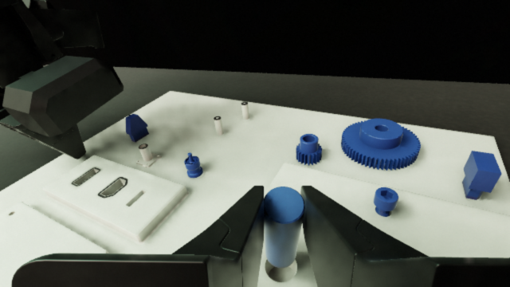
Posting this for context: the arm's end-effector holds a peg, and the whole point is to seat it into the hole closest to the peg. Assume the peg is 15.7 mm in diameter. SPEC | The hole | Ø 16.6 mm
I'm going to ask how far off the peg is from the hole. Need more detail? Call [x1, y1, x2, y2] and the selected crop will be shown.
[200, 117, 370, 287]
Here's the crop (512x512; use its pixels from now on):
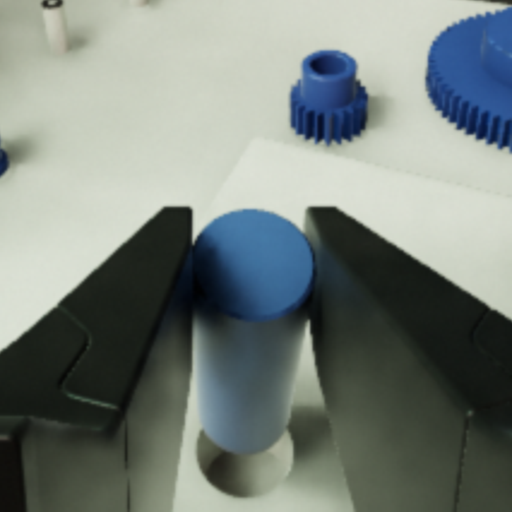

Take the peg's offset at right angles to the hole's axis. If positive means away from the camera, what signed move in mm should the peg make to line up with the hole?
-1.5 mm

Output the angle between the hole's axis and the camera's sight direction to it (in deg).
30°

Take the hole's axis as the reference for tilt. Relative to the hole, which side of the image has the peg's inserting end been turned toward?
Left

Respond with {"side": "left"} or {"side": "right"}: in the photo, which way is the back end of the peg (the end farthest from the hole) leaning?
{"side": "right"}

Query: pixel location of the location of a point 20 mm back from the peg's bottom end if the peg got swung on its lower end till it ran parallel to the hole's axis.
[237, 332]

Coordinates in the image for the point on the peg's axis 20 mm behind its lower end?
[246, 357]

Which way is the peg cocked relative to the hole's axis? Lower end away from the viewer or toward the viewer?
Away

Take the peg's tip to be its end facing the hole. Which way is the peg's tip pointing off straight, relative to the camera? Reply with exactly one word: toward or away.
away

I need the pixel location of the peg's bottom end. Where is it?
[243, 407]

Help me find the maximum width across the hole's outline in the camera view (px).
96 px

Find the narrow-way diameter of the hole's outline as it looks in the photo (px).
91 px

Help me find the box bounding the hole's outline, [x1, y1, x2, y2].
[196, 405, 292, 497]

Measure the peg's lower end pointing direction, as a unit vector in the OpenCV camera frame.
[0.05, 0.68, 0.73]

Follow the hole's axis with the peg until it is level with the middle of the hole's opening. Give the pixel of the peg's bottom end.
[245, 440]

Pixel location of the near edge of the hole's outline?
[247, 497]
